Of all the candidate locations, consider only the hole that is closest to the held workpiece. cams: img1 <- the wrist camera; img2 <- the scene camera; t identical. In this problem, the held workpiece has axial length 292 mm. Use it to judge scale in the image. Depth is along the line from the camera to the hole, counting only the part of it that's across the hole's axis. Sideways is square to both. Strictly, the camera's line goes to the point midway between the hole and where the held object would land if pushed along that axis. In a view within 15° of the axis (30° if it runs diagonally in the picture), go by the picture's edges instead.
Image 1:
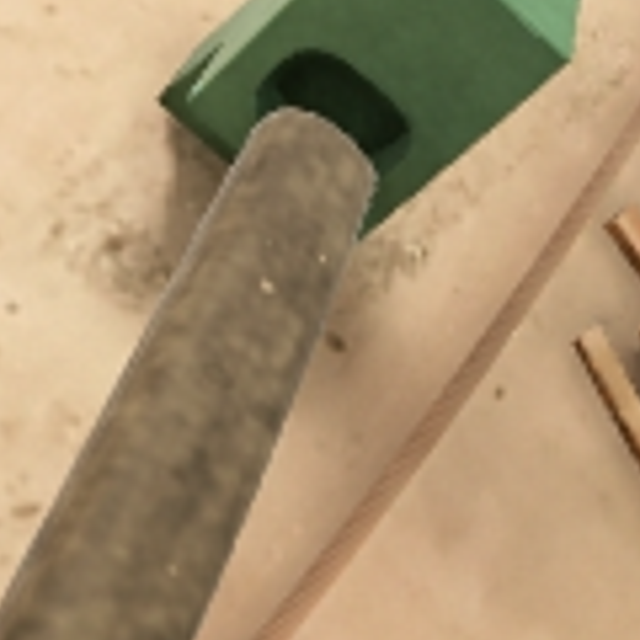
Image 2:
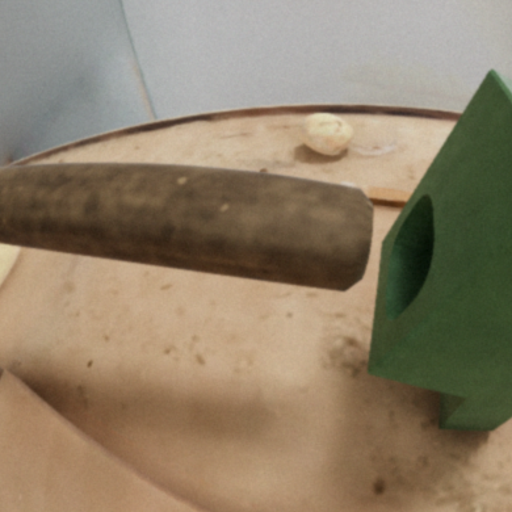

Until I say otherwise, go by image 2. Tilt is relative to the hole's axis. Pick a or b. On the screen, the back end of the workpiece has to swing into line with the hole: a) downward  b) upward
b
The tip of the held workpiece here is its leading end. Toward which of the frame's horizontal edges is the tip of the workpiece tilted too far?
Toward the top edge
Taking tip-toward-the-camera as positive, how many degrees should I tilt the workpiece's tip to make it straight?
-4.1 degrees
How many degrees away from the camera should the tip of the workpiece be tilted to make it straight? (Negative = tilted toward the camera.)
4.1°
